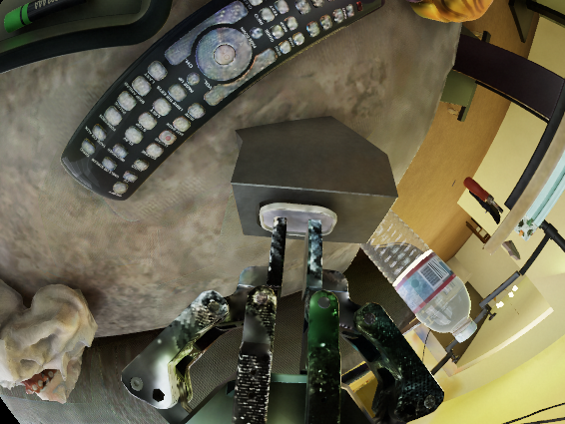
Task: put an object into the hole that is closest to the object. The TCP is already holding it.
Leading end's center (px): [297, 218]
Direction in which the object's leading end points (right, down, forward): [0.08, -0.88, 0.47]
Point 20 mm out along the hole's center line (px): [290, 251]
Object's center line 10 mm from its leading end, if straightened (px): [296, 234]
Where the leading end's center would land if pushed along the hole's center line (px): [298, 213]
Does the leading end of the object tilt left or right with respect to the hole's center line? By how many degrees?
0.9 degrees right
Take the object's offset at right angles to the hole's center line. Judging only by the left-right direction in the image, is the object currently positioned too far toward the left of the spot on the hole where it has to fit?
No
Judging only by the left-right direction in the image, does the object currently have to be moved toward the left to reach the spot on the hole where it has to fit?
Yes
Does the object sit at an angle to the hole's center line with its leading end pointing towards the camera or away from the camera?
Towards
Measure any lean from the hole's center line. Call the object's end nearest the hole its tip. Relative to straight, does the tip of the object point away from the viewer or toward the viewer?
toward
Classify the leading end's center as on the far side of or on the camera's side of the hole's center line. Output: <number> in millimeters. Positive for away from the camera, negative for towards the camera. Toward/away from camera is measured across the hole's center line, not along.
-5.9
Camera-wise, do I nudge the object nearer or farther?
farther
